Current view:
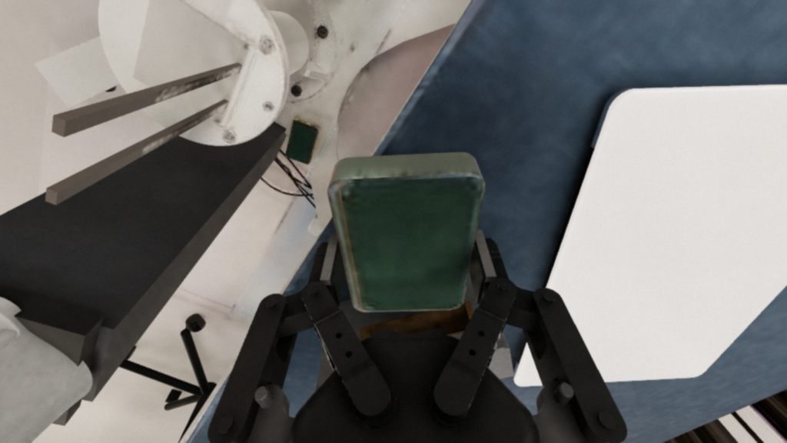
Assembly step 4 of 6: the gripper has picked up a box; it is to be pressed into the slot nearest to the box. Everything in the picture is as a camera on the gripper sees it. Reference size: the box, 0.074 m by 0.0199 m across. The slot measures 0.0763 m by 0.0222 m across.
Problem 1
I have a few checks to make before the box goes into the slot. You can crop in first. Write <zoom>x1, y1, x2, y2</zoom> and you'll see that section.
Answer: <zoom>210, 110, 530, 430</zoom>
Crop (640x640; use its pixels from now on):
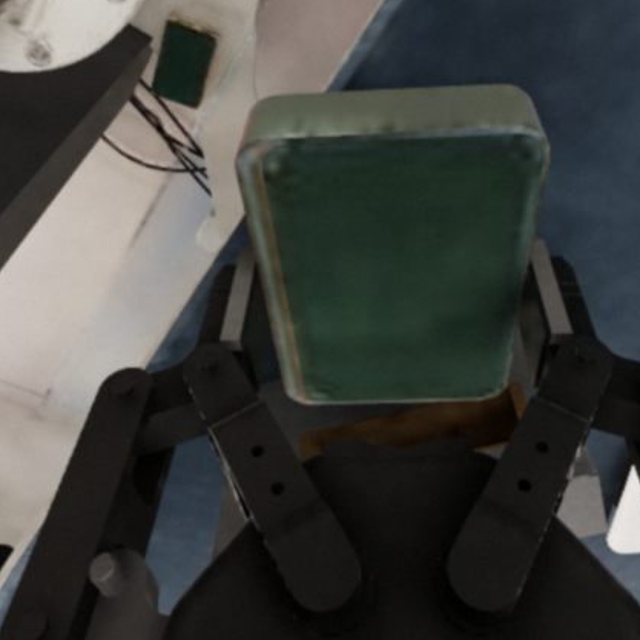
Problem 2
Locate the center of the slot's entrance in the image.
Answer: (410, 435)
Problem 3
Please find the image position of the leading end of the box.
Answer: (394, 379)
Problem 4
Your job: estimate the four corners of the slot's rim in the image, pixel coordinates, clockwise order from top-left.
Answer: (310, 434), (508, 386), (524, 437), (308, 487)
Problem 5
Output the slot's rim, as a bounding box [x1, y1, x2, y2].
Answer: [308, 386, 524, 487]
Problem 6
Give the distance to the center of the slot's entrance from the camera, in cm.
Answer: 23.2 cm
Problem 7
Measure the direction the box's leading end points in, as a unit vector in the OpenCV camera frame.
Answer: [0.04, 0.75, 0.66]
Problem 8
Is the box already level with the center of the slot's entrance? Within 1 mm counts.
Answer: no
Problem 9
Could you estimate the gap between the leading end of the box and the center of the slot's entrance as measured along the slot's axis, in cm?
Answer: 1.9
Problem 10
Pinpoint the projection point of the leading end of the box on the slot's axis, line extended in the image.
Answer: (396, 401)
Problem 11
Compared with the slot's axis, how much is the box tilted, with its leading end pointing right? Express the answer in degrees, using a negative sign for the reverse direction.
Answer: -12
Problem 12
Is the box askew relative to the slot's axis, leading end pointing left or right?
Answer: left
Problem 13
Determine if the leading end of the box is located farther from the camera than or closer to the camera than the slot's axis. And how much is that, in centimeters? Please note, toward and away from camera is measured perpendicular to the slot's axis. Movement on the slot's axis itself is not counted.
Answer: 0.9 cm farther
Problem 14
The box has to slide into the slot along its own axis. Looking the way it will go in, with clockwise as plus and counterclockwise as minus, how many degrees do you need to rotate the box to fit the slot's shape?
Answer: -4°
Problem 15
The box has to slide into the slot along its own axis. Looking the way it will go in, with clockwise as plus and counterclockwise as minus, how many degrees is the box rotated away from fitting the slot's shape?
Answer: +4°
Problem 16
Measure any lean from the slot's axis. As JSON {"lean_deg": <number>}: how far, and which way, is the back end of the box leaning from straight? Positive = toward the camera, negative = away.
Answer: {"lean_deg": 12}
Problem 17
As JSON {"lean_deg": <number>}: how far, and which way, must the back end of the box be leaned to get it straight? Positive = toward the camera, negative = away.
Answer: {"lean_deg": -12}
